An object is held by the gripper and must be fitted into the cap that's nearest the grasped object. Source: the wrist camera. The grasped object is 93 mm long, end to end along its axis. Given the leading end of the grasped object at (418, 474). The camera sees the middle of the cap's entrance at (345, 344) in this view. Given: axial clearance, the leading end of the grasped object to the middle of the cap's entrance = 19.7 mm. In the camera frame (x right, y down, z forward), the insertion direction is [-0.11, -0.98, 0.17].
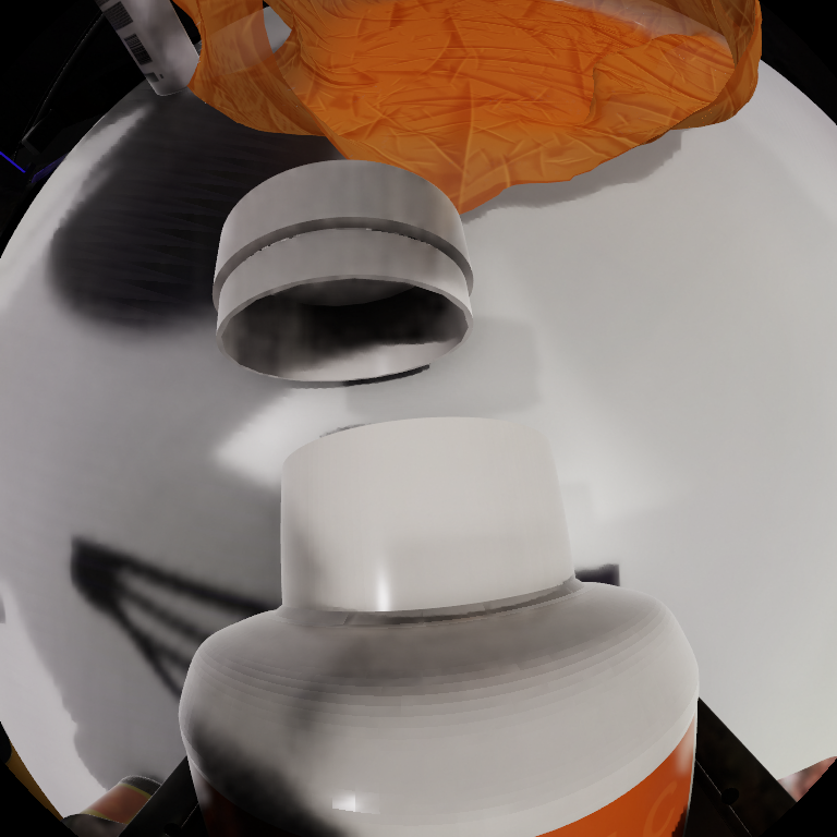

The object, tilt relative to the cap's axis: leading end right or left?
right
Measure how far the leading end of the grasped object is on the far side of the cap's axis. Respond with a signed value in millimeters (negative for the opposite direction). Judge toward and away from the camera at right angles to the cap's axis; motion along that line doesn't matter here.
-4.8
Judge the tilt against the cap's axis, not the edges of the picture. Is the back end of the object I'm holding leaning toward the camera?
Yes.
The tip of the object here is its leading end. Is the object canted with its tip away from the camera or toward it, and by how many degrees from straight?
Tip away from the camera, 15°
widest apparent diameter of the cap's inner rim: 244 px
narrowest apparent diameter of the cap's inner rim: 100 px
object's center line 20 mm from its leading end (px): (433, 639)
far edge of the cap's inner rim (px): (354, 378)
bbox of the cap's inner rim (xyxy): [223, 278, 467, 380]
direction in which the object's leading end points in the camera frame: [-0.08, -0.90, 0.42]
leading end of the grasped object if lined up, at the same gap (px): (356, 481)
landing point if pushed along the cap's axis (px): (401, 325)
